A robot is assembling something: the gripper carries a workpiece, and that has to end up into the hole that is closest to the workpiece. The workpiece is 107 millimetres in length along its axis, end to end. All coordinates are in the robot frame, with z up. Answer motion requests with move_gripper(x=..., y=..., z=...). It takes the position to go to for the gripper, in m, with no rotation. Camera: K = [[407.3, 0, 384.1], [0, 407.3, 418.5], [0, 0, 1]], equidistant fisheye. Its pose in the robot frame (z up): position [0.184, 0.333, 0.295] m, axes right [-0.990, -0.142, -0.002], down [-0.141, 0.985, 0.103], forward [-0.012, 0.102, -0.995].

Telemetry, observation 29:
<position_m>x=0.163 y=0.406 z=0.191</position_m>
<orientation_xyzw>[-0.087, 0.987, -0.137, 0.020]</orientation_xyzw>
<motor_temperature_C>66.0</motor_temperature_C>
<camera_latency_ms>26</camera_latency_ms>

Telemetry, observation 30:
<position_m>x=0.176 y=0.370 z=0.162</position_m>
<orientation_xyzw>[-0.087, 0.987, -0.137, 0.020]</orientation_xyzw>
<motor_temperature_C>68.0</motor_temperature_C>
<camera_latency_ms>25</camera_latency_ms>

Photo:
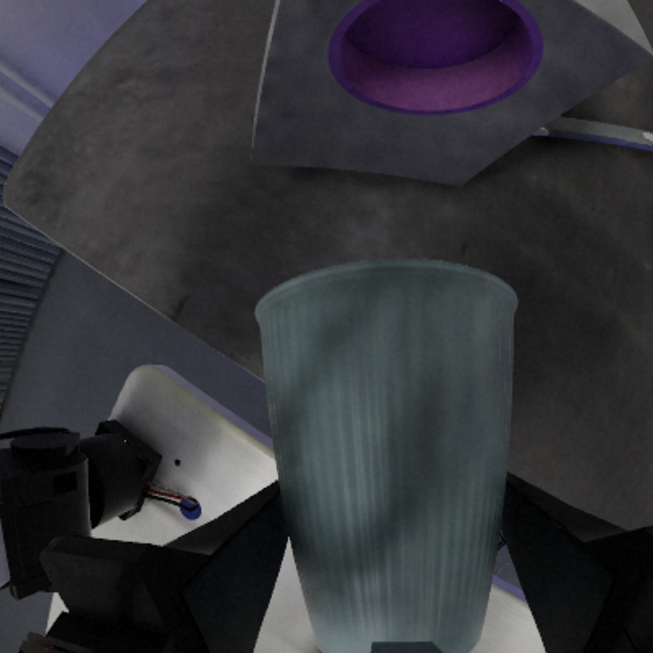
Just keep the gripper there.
move_gripper(x=0.176, y=0.370, z=0.162)
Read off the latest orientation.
[-0.087, 0.987, -0.137, 0.020]
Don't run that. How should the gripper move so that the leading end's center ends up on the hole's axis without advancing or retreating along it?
move_gripper(x=0.149, y=0.365, z=0.152)
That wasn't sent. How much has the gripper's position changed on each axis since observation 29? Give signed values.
x=0.013 y=-0.036 z=-0.029
